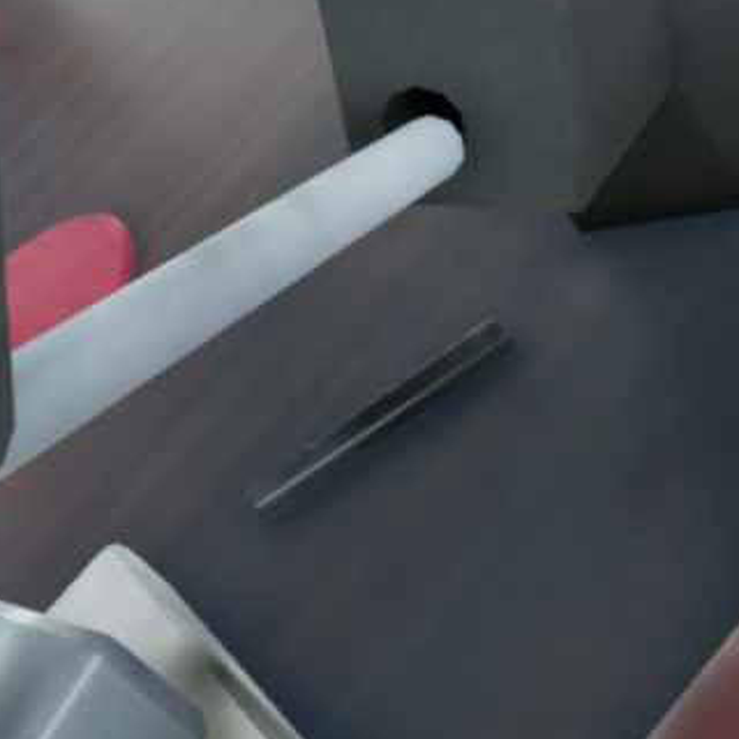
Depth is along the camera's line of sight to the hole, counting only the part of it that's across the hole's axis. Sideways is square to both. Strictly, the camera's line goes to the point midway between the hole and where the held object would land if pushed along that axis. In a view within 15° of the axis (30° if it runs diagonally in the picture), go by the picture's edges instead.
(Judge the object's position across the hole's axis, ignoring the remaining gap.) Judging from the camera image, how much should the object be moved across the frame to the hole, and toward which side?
2.2 mm toward the left
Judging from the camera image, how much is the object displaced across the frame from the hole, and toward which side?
2.2 mm toward the right
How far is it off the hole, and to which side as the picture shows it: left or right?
2.2 mm to the right
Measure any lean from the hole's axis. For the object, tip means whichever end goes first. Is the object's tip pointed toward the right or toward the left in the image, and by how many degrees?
Toward the right, 8°
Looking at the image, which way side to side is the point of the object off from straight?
Right
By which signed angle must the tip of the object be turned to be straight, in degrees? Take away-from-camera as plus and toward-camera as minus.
-3°
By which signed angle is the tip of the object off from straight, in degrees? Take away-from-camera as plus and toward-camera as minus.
+3°
